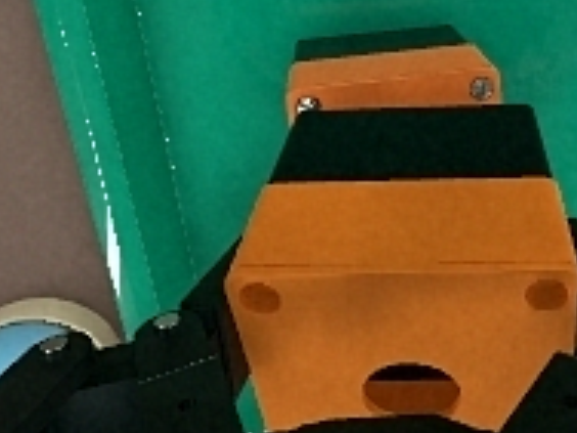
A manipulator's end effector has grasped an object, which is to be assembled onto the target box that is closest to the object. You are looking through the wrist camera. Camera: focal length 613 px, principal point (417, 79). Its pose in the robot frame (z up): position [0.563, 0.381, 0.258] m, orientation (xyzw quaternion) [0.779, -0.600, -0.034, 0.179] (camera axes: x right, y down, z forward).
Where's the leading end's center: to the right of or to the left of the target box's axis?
Right
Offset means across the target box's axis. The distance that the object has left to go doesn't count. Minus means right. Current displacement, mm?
-3 mm
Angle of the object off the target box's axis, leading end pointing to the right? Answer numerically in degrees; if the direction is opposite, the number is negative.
13.5
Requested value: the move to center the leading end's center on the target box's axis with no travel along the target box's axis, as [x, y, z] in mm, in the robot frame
[-1.5, 2.7, 0.0]
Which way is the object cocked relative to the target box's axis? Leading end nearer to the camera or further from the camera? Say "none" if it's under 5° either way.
Nearer
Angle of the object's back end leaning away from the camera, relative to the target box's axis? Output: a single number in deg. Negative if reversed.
7.3
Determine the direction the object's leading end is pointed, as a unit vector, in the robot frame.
[0.23, -0.14, -0.96]
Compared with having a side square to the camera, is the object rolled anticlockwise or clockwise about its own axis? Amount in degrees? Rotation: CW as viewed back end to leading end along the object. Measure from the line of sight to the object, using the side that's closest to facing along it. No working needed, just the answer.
5.3° anticlockwise
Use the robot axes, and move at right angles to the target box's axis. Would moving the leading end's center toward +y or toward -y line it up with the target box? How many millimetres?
3 mm +y
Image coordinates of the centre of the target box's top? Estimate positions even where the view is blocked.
(403, 184)
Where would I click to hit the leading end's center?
(420, 206)
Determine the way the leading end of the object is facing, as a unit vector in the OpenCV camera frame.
[0.04, -0.49, 0.87]
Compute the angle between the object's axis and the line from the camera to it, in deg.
40.9
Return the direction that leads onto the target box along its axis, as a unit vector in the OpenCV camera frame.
[-0.16, -0.32, 0.93]
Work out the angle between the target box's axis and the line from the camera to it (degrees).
29.5
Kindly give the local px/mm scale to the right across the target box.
2.9
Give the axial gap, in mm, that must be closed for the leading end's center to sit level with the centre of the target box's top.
17 mm
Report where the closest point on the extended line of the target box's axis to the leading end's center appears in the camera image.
(410, 209)
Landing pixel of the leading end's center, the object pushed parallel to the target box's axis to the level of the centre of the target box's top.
(412, 181)
